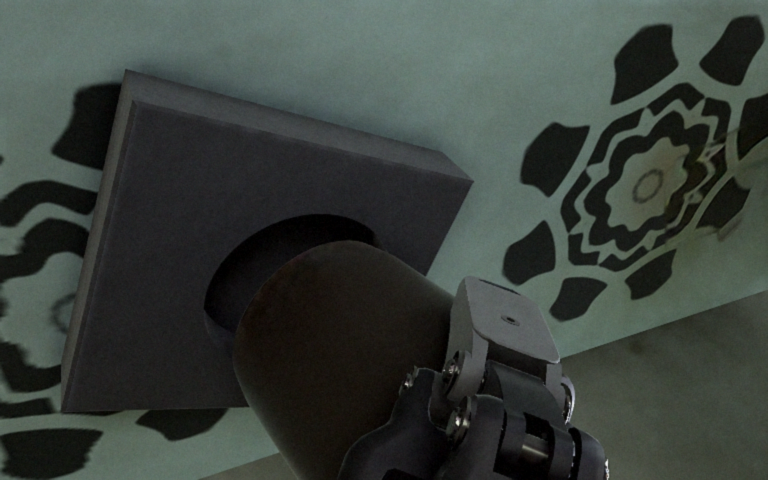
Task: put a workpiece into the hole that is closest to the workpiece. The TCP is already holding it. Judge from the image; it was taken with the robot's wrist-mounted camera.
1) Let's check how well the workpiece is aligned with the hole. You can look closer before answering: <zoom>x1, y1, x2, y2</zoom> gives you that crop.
<zoom>110, 130, 450, 470</zoom>
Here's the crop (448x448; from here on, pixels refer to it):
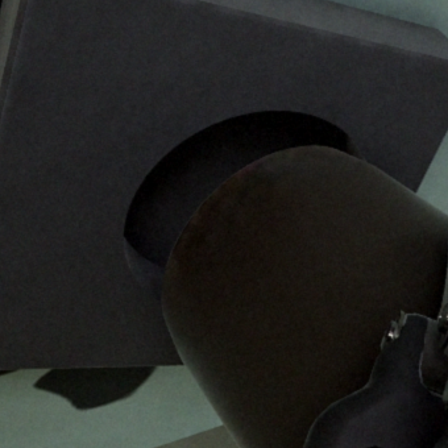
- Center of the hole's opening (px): (254, 220)
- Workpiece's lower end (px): (270, 249)
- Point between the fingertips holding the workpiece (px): (439, 355)
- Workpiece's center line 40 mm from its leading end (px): (367, 346)
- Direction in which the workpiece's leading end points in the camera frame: [-0.63, -0.47, 0.62]
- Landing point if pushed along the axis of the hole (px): (255, 219)
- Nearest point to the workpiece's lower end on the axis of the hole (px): (269, 251)

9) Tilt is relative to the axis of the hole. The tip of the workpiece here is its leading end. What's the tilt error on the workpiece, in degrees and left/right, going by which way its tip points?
15° left

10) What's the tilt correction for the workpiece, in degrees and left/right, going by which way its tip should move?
15° right

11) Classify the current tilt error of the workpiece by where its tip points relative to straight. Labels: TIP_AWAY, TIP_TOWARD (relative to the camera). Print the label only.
TIP_TOWARD

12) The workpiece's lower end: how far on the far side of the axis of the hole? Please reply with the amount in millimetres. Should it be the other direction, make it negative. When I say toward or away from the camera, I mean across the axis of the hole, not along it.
0

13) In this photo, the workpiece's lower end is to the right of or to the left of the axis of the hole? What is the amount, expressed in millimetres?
0 mm
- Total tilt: 16 degrees
